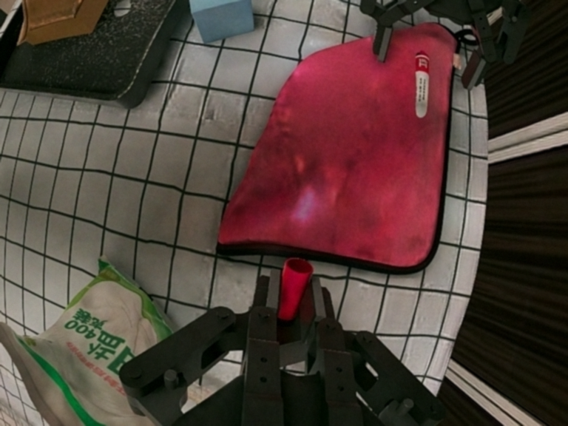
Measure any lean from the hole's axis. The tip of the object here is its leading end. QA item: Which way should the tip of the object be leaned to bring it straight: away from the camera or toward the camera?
The tip should be leaned 5° away from the camera.
